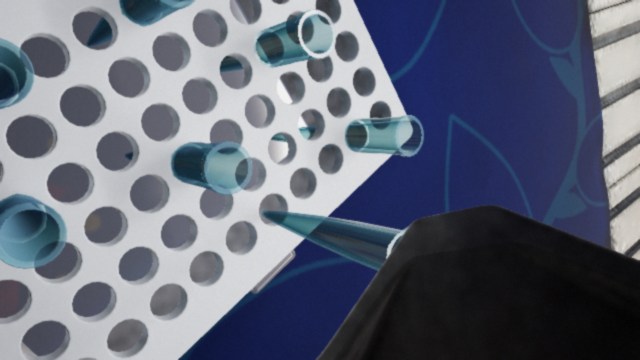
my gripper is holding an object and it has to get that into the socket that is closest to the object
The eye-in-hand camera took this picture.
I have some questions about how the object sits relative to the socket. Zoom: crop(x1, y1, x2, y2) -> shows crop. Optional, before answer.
crop(200, 160, 340, 300)
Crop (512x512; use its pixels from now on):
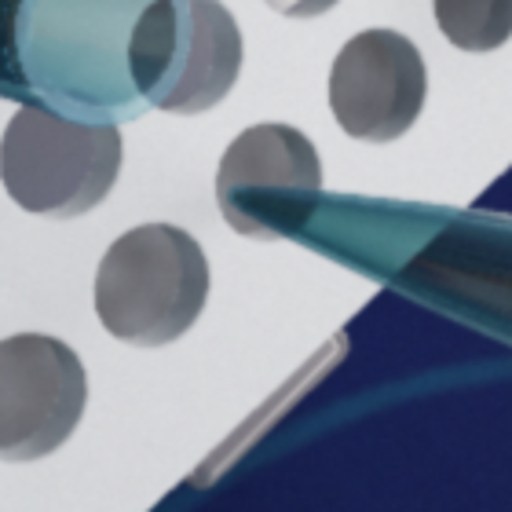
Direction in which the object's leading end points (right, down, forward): [-0.50, -0.06, 0.86]
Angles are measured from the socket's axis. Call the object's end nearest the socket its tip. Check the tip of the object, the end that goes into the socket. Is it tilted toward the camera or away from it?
Away from it
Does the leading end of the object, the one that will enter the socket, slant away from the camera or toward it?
away
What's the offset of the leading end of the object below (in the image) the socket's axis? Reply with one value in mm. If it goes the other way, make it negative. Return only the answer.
+1.3
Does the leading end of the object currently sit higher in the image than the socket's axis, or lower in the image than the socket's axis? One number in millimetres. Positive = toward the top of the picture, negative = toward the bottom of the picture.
-1.3
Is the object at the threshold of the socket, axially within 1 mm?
Yes
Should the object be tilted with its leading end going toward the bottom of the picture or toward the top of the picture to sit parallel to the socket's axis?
Down
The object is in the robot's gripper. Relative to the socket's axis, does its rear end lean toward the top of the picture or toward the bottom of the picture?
Down
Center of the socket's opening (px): [269, 182]
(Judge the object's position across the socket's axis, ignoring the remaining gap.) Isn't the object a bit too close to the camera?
Yes
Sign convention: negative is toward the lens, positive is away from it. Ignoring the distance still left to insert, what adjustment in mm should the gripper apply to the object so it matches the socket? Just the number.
2.3
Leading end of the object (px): [237, 195]
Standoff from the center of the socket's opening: 0.2 mm
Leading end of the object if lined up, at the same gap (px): [271, 182]
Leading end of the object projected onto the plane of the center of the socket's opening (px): [236, 195]
